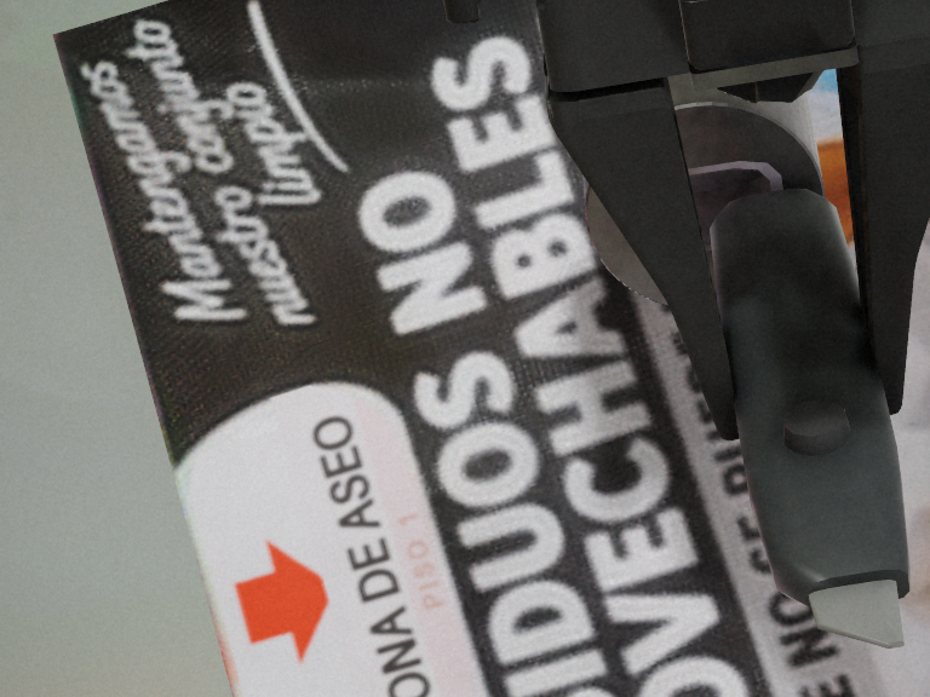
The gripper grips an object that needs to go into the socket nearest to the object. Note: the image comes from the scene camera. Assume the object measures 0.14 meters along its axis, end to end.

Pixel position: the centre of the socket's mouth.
[705, 209]
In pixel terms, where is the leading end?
[771, 213]
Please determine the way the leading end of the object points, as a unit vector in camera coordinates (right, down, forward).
[-0.03, -0.54, 0.84]
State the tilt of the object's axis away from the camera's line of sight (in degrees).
31°
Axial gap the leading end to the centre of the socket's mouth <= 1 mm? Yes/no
Yes
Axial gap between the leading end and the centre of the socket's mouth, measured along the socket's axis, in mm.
0 mm
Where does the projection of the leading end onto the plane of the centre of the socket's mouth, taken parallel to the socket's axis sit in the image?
[771, 212]
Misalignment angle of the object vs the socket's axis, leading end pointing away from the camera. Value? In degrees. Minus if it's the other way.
-1
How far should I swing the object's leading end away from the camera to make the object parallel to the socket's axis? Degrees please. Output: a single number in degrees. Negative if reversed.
+1
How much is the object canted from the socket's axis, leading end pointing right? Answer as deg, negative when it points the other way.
-1
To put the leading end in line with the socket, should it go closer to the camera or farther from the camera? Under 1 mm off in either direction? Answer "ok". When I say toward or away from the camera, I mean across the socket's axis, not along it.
Closer
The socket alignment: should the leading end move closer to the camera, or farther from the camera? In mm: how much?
Closer, 3 mm
